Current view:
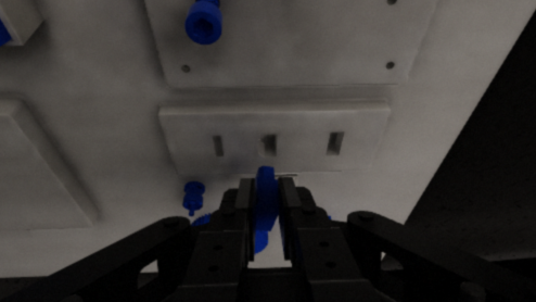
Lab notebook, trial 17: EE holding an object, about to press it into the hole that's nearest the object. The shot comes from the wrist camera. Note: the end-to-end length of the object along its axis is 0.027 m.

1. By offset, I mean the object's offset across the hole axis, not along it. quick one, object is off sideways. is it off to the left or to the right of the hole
to the left
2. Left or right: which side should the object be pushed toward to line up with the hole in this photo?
right
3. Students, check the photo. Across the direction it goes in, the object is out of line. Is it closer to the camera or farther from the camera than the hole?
Farther
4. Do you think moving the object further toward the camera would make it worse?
No
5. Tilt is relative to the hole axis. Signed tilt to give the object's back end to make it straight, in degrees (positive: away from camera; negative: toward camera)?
+5°
